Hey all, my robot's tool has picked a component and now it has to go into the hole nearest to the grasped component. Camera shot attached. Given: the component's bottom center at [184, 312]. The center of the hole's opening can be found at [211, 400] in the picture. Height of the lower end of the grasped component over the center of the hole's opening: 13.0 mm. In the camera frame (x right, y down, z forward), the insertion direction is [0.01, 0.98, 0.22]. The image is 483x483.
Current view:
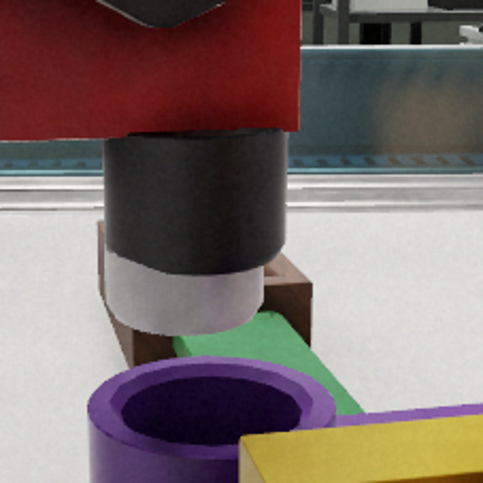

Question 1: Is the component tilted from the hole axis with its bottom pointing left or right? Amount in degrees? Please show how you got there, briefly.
Bottom at [184, 312]
30 mm back along its center line: [183, 89]
If it were straight, that would be at [182, 89]
The difference has a component of 0.9 px right
At about 7.81 px/mm, that's 0.9 / 7.81 = 0.1 mm
Its upper end leans asin(0.1 / 30) = 0° that way
Answer: 0°

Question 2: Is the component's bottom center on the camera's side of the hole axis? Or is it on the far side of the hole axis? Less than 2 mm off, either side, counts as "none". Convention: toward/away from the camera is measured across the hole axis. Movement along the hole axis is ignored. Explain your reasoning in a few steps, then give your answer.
Bottom at [184, 312], hole at [211, 400]
Gap along the axis ≈ 13.0 mm
Pushed straight in, it lands at [185, 402]
Its miss has a component of 1.6 px towards the camera
Scale that way ≈ 2.97 px/mm
Offset = 1.6 / 2.97 = 0.5 mm
Answer: none

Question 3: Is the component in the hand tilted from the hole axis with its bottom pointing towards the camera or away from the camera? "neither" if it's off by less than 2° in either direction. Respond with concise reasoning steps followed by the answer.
Bottom at [184, 312]
30 mm back along its center line: [183, 89]
If it were straight, that would be at [182, 89]
The difference has a component of 0.1 px towards the camera
At about 1.01 px/mm, that's 0.1 / 1.01 = 0.1 mm
Its upper end leans asin(0.1 / 30) = 0° that way
Answer: neither
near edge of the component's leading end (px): [183, 339]
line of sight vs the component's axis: 71°
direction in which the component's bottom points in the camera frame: [0.01, 0.97, 0.23]
